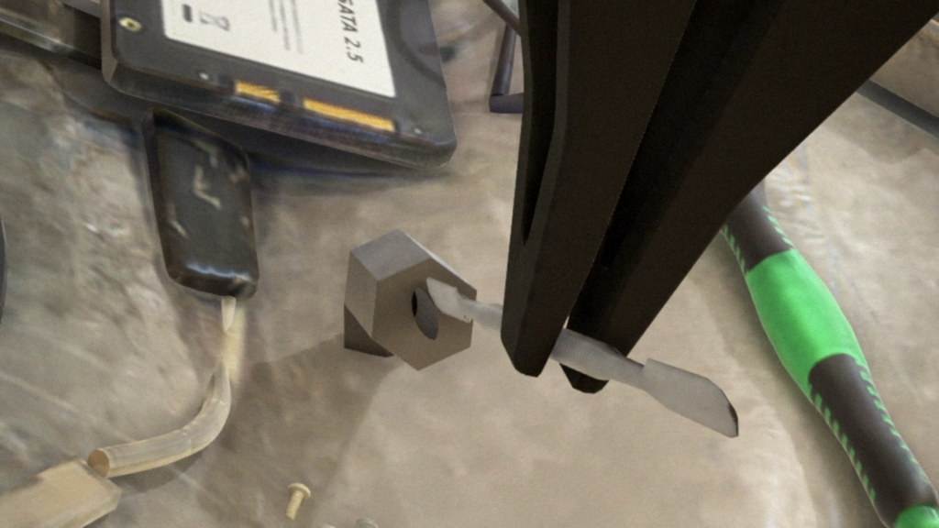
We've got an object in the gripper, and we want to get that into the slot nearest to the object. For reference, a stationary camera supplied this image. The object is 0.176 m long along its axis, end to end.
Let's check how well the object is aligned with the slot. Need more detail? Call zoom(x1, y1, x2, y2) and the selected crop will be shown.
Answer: zoom(330, 200, 520, 390)
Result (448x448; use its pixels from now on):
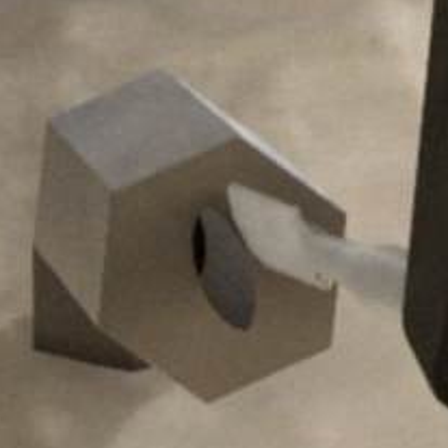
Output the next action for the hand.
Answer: Tilt the object's rear end 4° down in the image, pivoting on its leading end. Shift the object 1.0 mm left and 3.5 mm down in the image. Then push it straight in.
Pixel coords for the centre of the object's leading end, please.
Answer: [238, 219]
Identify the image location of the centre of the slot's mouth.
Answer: [223, 270]
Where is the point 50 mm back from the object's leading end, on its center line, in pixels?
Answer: [373, 273]
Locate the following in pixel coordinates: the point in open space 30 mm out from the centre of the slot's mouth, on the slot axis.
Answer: [290, 338]
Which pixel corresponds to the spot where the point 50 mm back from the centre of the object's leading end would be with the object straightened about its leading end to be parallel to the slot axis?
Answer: [358, 333]
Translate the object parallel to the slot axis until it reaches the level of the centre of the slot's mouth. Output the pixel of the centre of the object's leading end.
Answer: [238, 219]
